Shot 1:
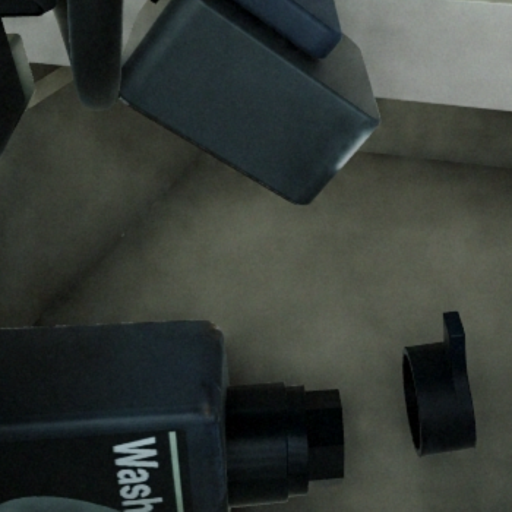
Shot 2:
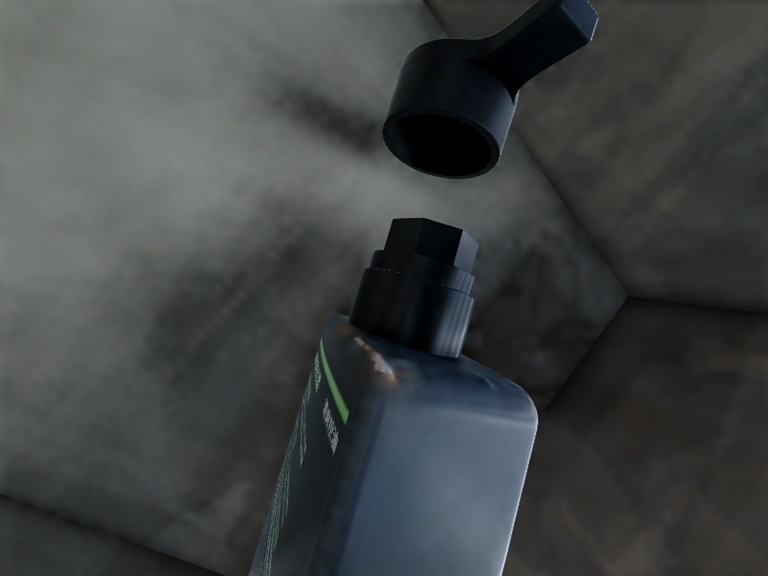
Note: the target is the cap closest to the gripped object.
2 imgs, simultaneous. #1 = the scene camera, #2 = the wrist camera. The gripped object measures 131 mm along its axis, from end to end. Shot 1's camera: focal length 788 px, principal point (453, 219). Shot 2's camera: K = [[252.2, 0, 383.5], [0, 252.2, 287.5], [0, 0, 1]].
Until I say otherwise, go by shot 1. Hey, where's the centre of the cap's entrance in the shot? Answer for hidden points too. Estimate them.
(411, 401)
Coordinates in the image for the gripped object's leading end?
(339, 436)
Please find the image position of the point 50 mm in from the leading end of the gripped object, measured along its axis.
(142, 453)
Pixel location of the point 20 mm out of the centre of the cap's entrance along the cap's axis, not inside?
(339, 412)
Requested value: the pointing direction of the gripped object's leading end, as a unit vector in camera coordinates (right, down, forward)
[0.97, -0.02, 0.23]
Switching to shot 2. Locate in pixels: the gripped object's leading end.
(431, 236)
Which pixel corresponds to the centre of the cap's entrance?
(438, 150)
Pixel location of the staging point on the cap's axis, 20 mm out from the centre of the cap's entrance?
(415, 225)
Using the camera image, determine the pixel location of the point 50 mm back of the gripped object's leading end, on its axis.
(380, 414)
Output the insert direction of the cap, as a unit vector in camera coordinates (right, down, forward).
[0.29, -0.96, -0.03]
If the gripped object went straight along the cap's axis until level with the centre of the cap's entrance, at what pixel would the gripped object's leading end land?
(454, 163)
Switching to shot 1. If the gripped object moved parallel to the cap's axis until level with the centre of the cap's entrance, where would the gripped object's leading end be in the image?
(415, 424)
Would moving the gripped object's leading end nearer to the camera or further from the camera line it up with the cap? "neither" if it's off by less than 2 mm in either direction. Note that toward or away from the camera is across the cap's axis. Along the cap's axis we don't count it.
further
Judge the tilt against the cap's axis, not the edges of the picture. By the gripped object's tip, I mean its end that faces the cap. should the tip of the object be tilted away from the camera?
no
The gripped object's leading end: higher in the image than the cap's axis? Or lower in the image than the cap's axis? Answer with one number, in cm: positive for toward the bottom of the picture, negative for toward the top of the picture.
0.62
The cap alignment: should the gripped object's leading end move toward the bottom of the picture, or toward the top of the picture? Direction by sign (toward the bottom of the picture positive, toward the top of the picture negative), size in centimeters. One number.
-0.62
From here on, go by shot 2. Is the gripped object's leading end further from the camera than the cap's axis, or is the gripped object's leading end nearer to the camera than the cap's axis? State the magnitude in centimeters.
further, 0.44 cm
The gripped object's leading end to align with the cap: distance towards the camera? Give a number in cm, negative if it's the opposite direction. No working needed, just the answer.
0.44
